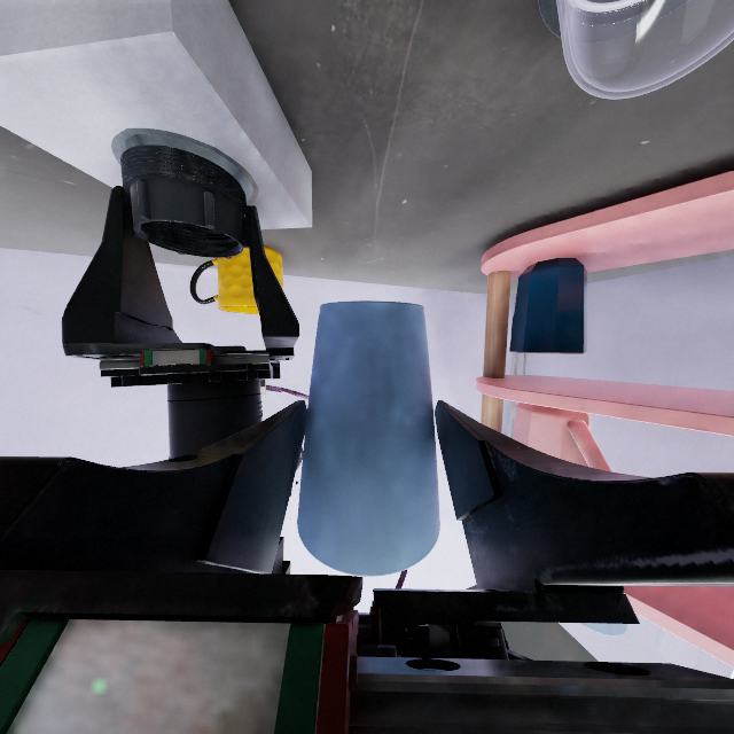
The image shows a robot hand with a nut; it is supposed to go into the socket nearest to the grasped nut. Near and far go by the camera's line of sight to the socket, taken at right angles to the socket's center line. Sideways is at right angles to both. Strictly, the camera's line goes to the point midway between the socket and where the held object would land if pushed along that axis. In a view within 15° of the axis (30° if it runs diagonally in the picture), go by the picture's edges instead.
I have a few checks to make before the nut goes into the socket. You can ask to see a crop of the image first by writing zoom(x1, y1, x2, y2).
zoom(0, 40, 280, 320)
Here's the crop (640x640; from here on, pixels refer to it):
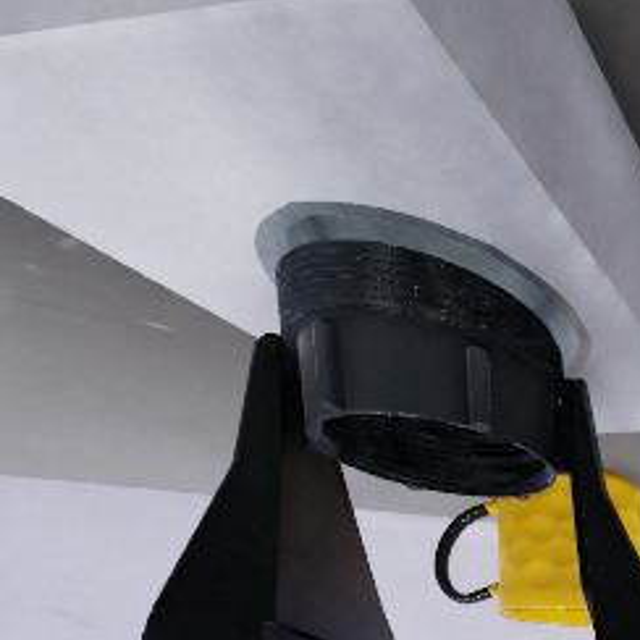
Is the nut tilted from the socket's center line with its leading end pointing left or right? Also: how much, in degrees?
left, 1°
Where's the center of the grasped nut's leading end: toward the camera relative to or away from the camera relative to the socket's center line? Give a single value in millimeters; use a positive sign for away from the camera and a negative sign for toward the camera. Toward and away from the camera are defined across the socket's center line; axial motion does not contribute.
+4.9
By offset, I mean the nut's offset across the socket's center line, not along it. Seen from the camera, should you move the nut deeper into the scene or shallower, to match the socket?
Shallower
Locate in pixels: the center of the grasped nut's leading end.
[433, 325]
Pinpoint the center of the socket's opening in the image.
[444, 315]
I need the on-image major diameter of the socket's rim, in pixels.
319 px
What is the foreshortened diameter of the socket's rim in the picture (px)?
128 px
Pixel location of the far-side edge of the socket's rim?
[446, 372]
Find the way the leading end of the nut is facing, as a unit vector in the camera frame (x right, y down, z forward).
[-0.01, -1.00, -0.08]
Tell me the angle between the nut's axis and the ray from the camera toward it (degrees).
62°
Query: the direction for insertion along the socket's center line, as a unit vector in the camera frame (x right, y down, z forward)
[0.01, -1.00, -0.09]
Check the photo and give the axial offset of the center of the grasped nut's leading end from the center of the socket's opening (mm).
0.7 mm
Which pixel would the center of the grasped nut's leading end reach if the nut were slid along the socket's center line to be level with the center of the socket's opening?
[433, 322]
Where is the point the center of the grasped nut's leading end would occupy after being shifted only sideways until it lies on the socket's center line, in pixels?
[444, 317]
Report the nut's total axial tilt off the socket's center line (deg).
1°
